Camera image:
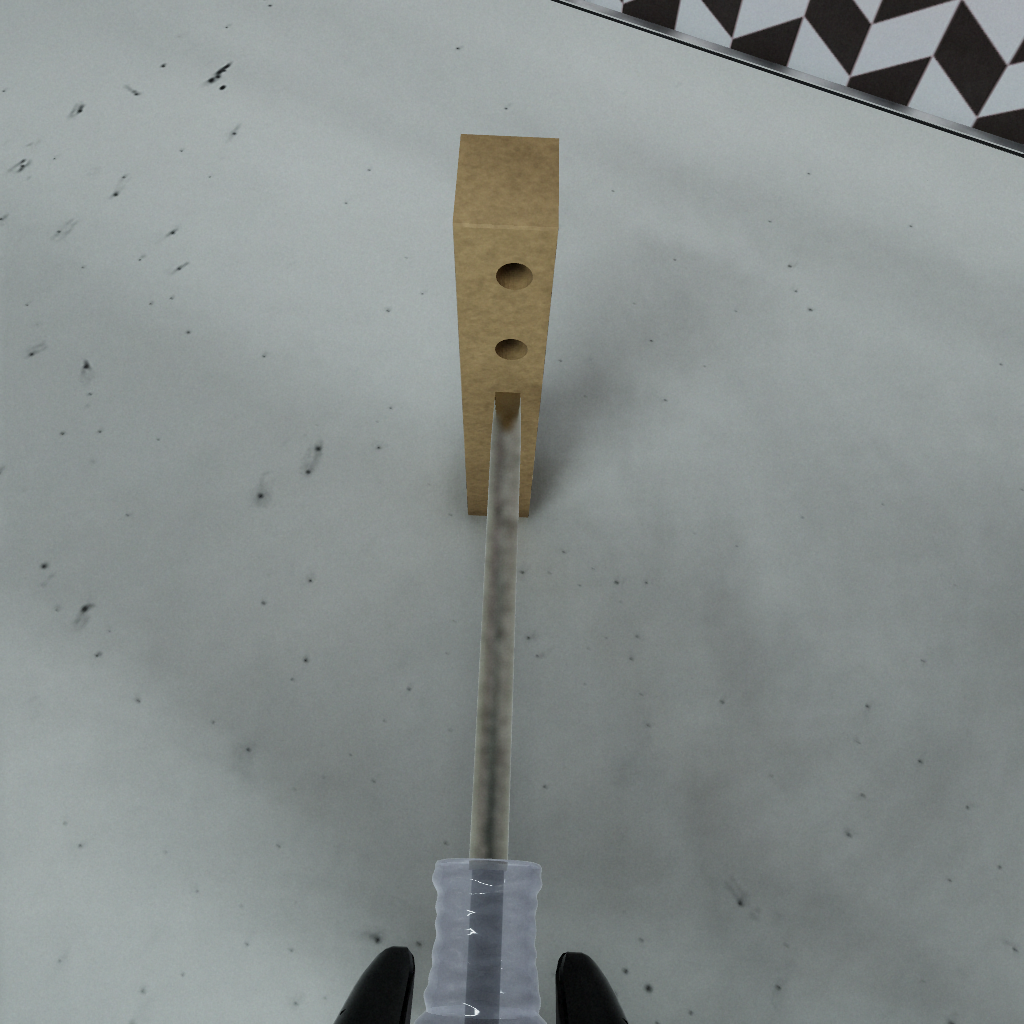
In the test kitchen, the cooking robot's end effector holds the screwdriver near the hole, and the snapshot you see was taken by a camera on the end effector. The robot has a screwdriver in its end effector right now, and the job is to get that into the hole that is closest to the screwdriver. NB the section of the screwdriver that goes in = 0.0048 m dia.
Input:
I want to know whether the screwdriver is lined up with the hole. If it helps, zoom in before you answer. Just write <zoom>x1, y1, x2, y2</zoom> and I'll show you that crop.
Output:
<zoom>340, 200, 670, 530</zoom>
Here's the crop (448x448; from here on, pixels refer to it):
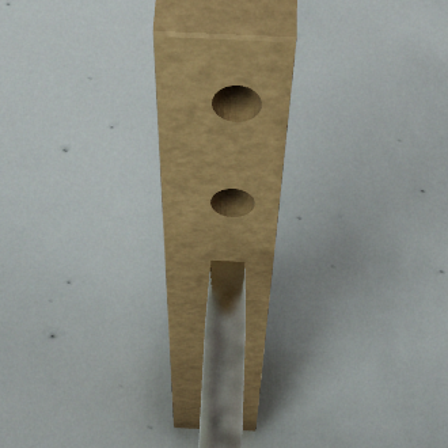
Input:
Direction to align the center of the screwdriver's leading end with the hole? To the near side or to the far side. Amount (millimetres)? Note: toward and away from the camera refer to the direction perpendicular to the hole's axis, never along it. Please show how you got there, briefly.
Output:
Leading end at (227, 262), hole at (232, 203)
Gap along the axis ≈ 13.0 mm
Pushed straight in, it lands at (231, 179)
Its miss has a component of 23.3 px to the near side
Scale that way ≈ 5.02 px/mm
Offset = 23.3 / 5.02 = 4.6 mm
Answer: Far side, 4.6 mm
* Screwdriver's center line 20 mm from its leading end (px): (221, 405)
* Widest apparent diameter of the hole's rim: 44 px
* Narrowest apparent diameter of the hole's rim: 28 px
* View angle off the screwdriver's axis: 54 degrees
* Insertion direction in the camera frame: [0.03, -0.89, 0.46]
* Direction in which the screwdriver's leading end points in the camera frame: [0.03, -0.89, 0.46]
